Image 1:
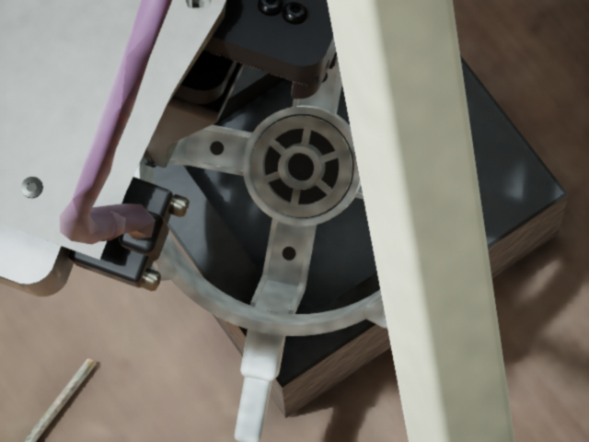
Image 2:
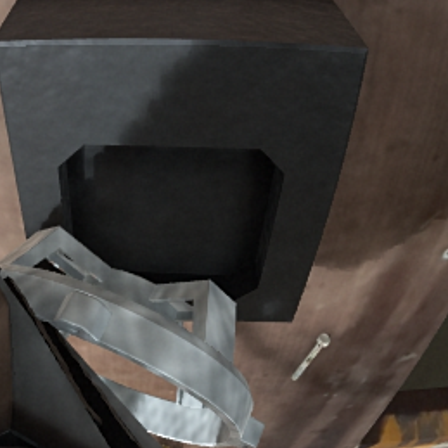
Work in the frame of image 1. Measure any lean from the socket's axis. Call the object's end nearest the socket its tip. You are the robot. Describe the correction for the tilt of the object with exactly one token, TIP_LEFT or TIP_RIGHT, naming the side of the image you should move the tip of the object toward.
TIP_LEFT
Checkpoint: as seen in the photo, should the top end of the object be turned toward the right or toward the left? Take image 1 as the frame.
right
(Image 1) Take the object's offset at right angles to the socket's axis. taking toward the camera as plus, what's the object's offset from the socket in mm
+7.8 mm
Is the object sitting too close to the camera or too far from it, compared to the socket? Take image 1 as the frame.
Too close
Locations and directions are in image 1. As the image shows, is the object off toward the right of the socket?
No
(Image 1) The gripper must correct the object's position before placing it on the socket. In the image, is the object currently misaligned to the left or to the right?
To the left
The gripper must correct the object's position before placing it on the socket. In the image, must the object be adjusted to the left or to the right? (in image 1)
To the right
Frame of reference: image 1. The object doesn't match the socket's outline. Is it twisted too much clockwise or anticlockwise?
clockwise
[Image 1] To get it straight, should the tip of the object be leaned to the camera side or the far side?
Lean it 24° to the camera side.
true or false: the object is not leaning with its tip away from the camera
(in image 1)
false
